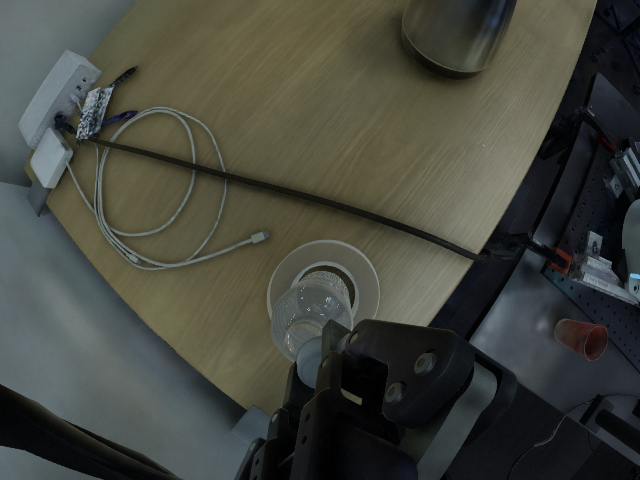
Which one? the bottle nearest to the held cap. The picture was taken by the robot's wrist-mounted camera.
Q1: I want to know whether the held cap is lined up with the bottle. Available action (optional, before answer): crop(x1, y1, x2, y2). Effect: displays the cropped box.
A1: crop(270, 290, 390, 410)
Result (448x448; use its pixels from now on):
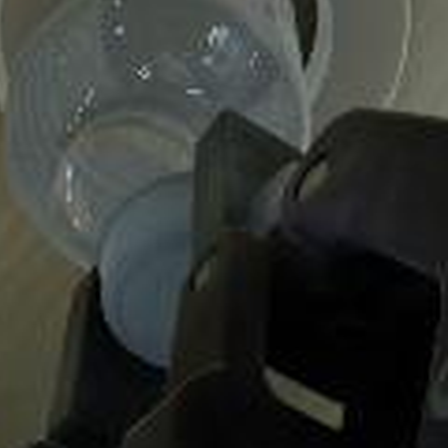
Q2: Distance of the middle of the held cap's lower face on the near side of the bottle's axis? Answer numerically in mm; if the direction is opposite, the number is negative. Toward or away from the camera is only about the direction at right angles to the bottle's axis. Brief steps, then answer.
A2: Leading end at (199, 253), bottle at (127, 200)
Gap along the axis ≈ 26.8 mm
Pushed straight on, it lands at (208, 197)
Its miss has a component of 24.3 px to the near side
Scale that way ≈ 5.72 px/mm
Offset = 24.3 / 5.72 = 4.2 mm
=> 4.2
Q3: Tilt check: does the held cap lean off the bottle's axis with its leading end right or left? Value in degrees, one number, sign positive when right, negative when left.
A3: -9
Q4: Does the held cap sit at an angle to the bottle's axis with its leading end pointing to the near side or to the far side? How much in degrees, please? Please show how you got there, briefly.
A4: Leading end at (199, 253)
10 mm back along its center line: (201, 295)
If it were straight, that would be at (194, 278)
The difference has a component of 16.2 px to the far side
At about 6.8 px/mm, that's 16.2 / 6.8 = 2.4 mm
Its tail end leans asin(2.4 / 10) = 14° that way, so its leading end points to the near side
=> 14° to the near side
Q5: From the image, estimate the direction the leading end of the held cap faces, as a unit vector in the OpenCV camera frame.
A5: [-0.03, -0.25, 0.97]
